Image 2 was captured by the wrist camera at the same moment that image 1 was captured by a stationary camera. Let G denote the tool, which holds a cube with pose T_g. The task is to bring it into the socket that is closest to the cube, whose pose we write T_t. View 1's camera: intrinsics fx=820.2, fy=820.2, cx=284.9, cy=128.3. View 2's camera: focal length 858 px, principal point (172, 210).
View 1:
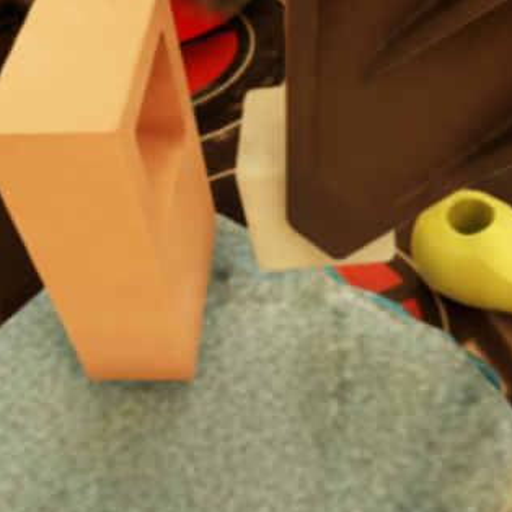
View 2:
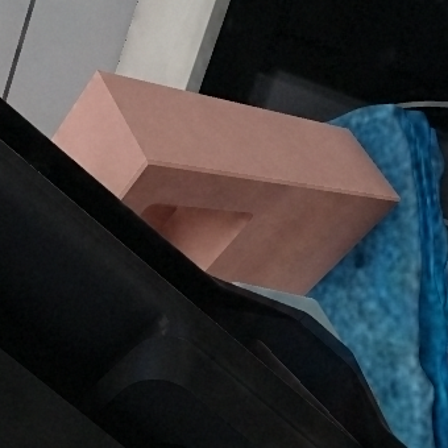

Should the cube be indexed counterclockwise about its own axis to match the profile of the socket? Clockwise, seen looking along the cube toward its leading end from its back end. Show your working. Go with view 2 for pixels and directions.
Across its leading end, its midline runs from (189, 371) to (277, 286)
Matched to the socket, that would run from (195, 371) to (272, 285)
So it's rolled about 6° clockwise
Final answer: yes

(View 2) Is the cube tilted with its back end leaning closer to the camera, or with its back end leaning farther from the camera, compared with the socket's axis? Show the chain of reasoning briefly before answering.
If it were straight, the cube would be seen about 67° from end-on
It's seen about 62° from end-on
Its back end leans 67 - 62 = 5° closer to the camera, so its leading end points farther from the camera
Final answer: closer

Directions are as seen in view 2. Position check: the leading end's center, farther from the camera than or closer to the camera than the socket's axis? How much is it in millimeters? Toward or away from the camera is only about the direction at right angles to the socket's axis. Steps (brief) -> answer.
View 2: leading end at (232, 330), socket at (164, 258)
View 1: leading end at (250, 179), socket at (163, 131)
Let g be the gap along the axis, d the offset away from view 2's camera, and s the offset to the right in view 2
s ≈ 4.5 mm
In view 2 it looks 16.9 mm out along the axis: 0.87 g + 0.49 d - 0.01 s = 16.9
In view 1 it looks 8.7 mm across the axis (down is positive): 1.0 d - 0.09 s = 8.7
Solving: g = 14.3 mm, d = 9.1 mm
Final answer: farther, 9.1 mm

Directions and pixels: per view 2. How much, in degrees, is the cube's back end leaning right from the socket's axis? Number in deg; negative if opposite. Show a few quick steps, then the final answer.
Leading end at (232, 330)
10 mm back along its center line: (256, 376)
If it were straight, that would be at (258, 377)
The difference has a component of 0.9 px left
At about 5.85 px/mm, that's 0.9 / 5.85 = 0.2 mm
Its back end leans asin(0.2 / 10) = 1° that way, so its leading end points right
Final answer: -1
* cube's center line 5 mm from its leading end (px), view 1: (278, 176)
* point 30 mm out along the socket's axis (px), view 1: (338, 128)
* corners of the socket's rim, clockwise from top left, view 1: (162, 26), (186, 130), (164, 238), (133, 133)
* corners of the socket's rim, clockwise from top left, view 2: (150, 201), (256, 213), (176, 303), (70, 303)
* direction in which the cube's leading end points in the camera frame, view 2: [-0.37, -0.71, 0.60]
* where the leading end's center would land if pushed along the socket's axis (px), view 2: (198, 267)
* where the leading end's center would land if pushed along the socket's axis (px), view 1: (171, 180)

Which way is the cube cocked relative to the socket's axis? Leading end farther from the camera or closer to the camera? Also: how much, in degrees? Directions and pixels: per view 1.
farther, 1 degree

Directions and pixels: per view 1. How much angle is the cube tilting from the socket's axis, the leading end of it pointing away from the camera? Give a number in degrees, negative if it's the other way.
1
